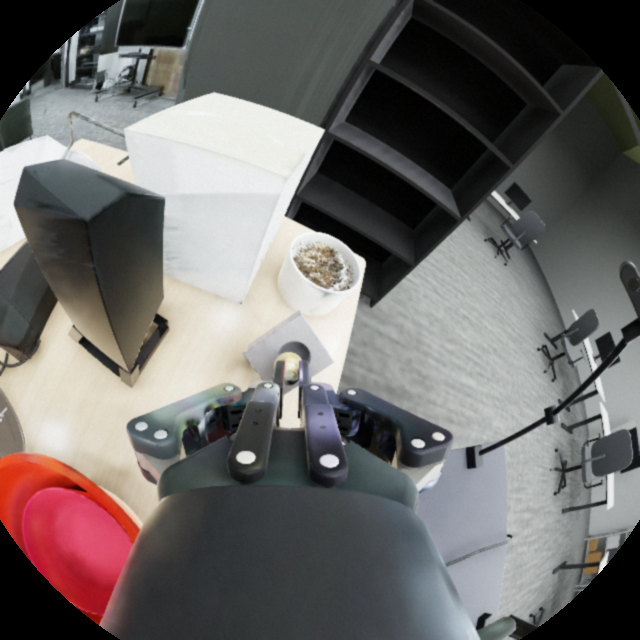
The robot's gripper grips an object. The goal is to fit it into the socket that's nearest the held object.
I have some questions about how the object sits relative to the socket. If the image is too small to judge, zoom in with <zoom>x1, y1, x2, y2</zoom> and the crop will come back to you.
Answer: <zoom>230, 330, 330, 430</zoom>
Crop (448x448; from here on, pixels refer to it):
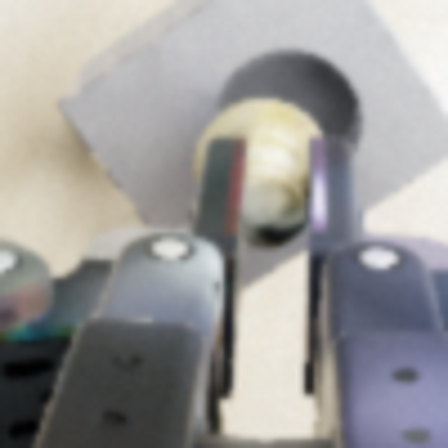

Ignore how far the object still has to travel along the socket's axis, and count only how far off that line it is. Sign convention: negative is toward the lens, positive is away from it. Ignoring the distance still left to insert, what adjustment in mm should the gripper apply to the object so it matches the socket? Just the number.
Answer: -5.6

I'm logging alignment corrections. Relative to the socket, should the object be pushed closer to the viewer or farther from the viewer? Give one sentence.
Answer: It should be pushed closer to the viewer.

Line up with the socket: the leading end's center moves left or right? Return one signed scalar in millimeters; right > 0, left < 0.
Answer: 4.0

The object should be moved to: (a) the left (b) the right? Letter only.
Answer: b
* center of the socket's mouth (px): (287, 123)
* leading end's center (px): (262, 164)
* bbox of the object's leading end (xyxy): [195, 99, 329, 227]
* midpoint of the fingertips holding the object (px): (276, 203)
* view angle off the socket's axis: 16°
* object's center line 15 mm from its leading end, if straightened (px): (261, 196)
